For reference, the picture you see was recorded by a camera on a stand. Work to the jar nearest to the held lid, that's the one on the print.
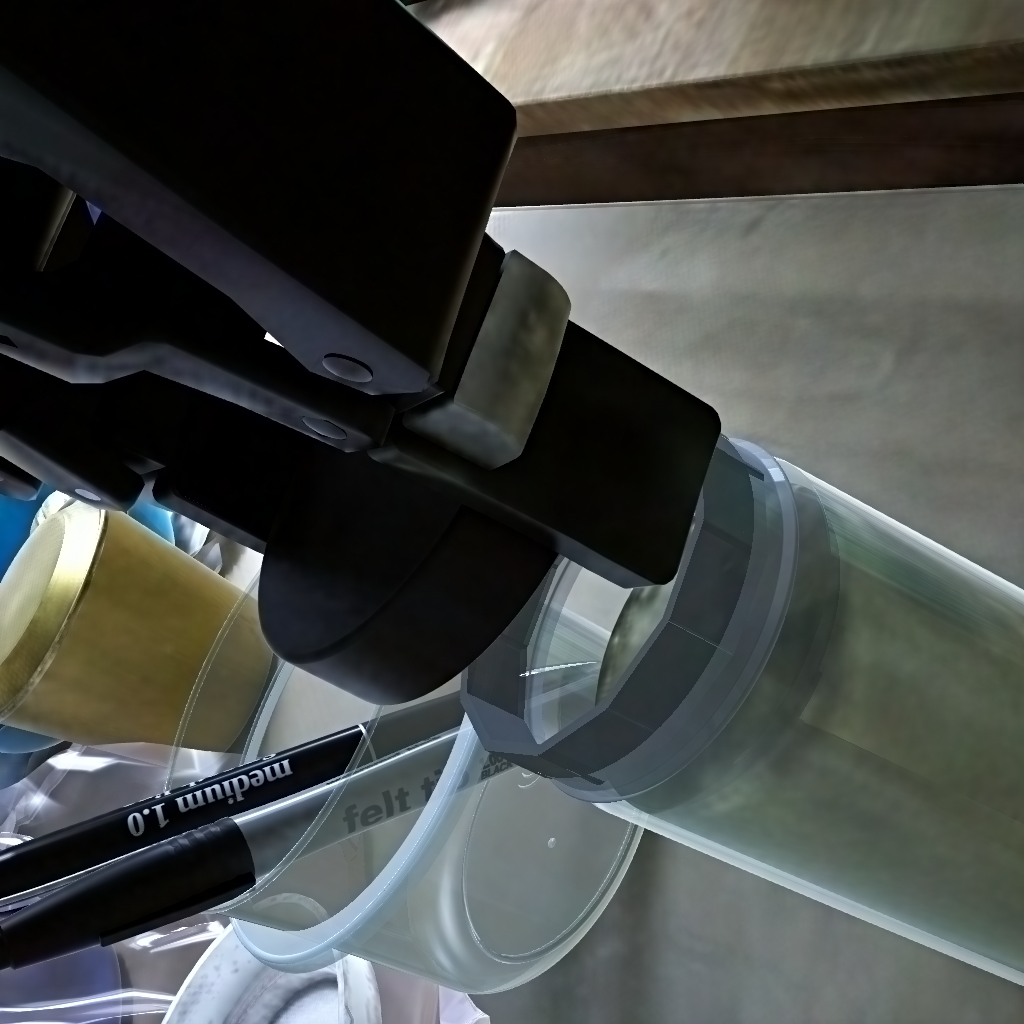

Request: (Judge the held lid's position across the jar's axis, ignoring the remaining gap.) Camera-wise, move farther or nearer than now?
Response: Nearer
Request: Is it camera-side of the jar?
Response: No.
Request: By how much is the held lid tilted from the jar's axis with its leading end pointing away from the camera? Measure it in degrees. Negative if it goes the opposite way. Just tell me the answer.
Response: -1
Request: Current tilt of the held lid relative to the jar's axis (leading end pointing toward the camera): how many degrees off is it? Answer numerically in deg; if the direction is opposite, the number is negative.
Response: 1
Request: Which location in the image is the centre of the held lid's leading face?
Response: (470, 513)
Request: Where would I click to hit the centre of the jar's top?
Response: (575, 574)
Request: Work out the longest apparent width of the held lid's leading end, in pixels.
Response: 427 px
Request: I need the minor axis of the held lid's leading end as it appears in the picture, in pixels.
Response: 182 px
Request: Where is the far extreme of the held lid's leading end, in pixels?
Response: (397, 475)
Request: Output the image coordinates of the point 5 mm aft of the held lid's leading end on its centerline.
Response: (437, 493)
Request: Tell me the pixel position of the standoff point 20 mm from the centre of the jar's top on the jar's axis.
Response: (438, 502)
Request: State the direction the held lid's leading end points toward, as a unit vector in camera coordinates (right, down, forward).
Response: [0.78, 0.46, 0.43]
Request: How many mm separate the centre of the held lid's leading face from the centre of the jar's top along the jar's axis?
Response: 11.4 mm
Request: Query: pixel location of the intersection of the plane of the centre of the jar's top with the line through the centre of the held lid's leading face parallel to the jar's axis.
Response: (544, 552)
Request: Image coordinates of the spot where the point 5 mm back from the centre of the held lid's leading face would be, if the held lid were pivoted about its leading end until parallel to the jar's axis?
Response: (436, 495)
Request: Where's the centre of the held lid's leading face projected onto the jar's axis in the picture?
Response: (498, 534)
